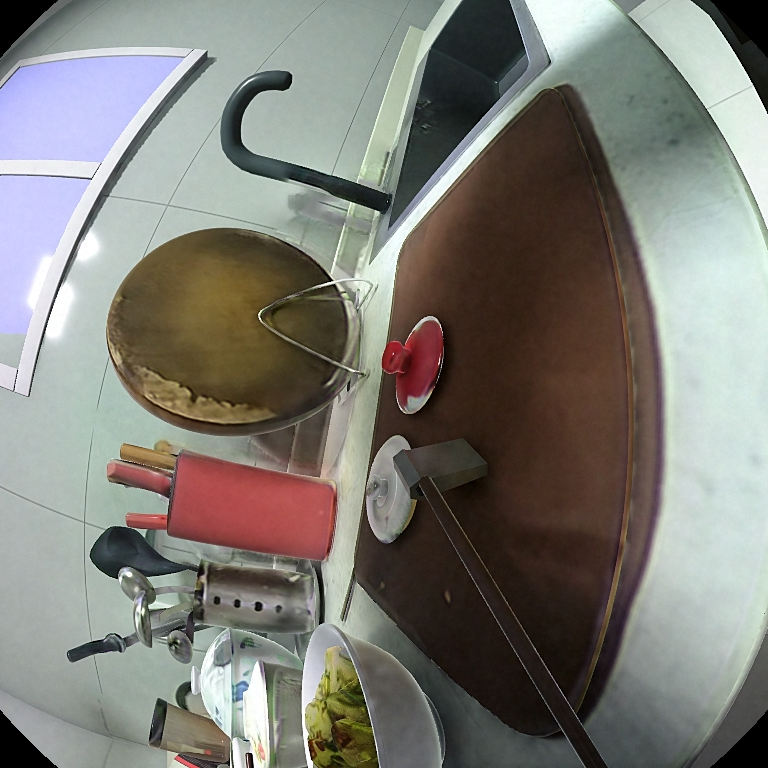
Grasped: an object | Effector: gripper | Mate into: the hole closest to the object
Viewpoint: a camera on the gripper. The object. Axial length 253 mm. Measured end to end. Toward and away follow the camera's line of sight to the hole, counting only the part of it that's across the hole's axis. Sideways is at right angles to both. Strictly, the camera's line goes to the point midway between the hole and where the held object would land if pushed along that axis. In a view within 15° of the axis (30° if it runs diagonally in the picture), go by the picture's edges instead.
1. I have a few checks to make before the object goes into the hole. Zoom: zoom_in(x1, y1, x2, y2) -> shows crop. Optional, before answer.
zoom_in(380, 430, 480, 530)
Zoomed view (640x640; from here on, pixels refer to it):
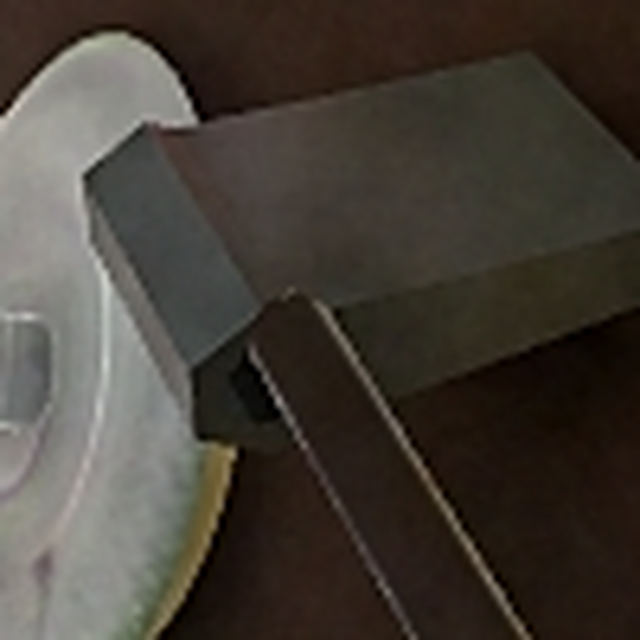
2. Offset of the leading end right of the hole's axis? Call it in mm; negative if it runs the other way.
+3.3
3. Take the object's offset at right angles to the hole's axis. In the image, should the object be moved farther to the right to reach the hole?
No
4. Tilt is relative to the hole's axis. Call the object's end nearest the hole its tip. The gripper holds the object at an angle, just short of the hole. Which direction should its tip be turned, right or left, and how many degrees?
Left, 2 degrees
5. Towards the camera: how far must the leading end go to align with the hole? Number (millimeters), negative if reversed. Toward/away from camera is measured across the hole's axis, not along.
-6.9
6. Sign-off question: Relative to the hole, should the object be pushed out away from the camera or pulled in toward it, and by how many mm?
Out away from the camera, 6.9 mm
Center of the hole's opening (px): (270, 384)
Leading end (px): (279, 315)
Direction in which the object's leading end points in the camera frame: [-0.20, -0.29, 0.93]
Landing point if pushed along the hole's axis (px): (272, 303)
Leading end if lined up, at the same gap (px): (277, 396)
